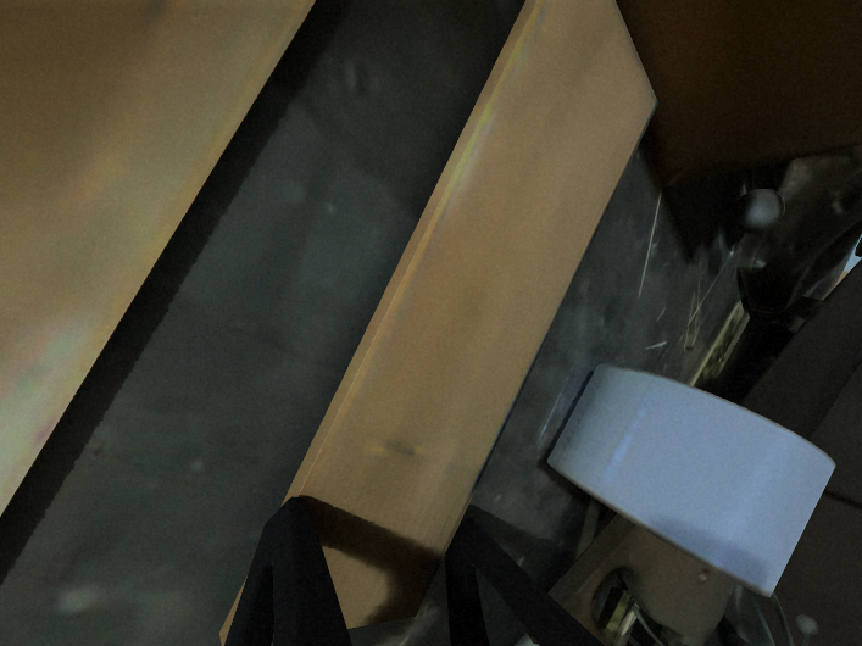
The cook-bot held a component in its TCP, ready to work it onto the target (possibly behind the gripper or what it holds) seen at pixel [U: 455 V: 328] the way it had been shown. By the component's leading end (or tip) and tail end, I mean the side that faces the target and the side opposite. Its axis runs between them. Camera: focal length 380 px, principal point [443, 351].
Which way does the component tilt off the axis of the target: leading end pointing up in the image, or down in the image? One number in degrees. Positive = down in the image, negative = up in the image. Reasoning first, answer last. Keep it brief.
Leading end at [471, 322]
10 mm back along its center line: [490, 329]
If it were straight, that would be at [490, 329]
The difference has a component of 0.5 px up in the image
At about 3.13 px/mm, that's 0.5 / 3.13 = 0.2 mm
Its tail end leans asin(0.2 / 10) = 1° that way, so its leading end points down in the image
Answer: 1
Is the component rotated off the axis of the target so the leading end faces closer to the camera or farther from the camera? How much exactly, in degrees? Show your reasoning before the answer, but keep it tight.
Leading end at [471, 322]
10 mm back along its center line: [490, 329]
If it were straight, that would be at [490, 329]
The difference has a component of 0.1 px closer to the camera
At about 2.19 px/mm, that's 0.1 / 2.19 = 0.0 mm
Its tail end leans asin(0.0 / 10) = 0° that way
Answer: 0°
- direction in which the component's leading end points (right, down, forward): [-0.58, -0.27, 0.77]
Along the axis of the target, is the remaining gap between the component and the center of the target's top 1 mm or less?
no
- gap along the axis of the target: 6.9 mm
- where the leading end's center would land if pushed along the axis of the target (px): [458, 318]
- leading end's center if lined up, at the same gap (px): [467, 333]
